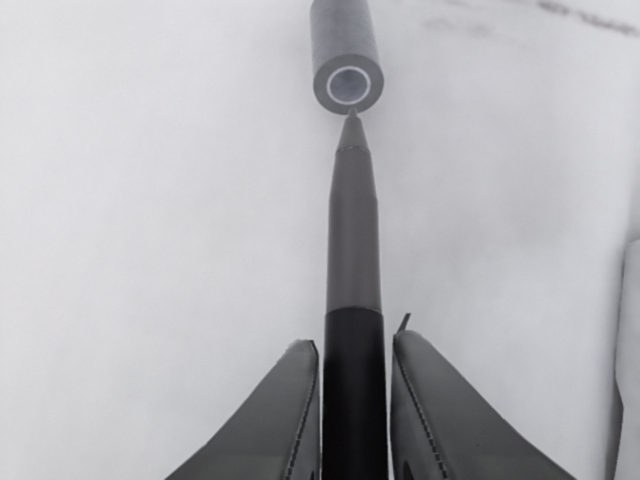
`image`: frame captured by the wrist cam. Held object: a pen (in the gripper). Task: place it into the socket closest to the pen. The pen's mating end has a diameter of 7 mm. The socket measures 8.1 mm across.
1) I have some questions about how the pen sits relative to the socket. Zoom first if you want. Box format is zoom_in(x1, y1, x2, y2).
zoom_in(200, 20, 440, 260)
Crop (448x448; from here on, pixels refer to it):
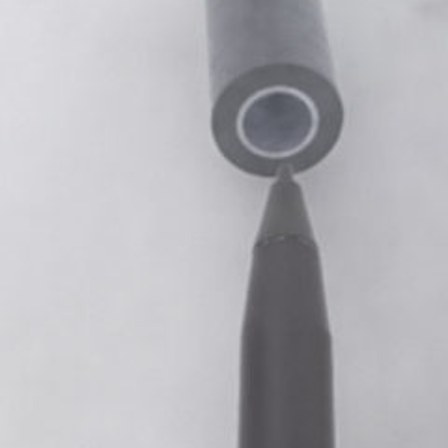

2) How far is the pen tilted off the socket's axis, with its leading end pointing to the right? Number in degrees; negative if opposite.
5

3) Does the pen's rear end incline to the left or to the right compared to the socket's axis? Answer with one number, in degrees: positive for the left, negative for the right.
5

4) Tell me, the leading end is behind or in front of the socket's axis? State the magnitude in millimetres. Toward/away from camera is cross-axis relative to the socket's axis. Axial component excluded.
In front, 2.8 mm

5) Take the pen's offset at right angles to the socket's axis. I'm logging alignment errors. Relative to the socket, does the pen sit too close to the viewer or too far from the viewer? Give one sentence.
It sits too close to the viewer.

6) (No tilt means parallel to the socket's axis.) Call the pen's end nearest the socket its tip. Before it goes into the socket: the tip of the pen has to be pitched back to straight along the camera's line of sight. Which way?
Away from the lens

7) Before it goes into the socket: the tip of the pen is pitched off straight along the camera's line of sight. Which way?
Toward the lens

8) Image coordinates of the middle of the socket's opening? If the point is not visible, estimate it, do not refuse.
(277, 123)

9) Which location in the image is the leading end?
(285, 163)

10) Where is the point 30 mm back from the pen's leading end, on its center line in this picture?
(286, 418)

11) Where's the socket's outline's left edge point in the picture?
(242, 128)

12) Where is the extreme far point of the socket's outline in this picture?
(281, 152)

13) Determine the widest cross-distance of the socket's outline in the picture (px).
70 px

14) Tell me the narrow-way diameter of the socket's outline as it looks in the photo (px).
60 px

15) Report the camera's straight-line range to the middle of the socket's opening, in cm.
12.1 cm

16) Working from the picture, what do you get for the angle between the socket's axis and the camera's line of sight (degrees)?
34°

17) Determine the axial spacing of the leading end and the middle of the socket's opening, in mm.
11.8 mm

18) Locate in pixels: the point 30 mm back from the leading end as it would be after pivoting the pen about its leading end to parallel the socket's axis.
(311, 370)

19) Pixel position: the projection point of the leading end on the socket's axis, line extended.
(285, 185)

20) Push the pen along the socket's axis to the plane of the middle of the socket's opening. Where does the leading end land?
(277, 101)
